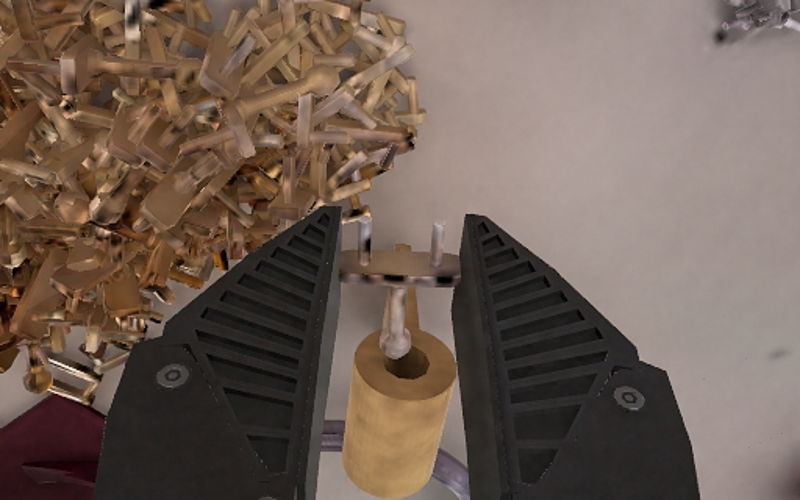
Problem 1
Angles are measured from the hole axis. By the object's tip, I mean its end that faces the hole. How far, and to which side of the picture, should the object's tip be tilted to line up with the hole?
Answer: 4° to the left
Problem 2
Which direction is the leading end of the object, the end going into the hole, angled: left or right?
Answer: right
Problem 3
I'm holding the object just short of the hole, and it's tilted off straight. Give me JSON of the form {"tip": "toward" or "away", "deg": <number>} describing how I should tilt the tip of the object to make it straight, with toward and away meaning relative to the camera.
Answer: {"tip": "toward", "deg": 5}
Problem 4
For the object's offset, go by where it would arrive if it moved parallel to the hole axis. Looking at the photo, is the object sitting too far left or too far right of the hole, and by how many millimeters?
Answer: Too far left, 3.0 mm
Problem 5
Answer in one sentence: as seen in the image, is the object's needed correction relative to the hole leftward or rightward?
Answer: Its needed correction is rightward.
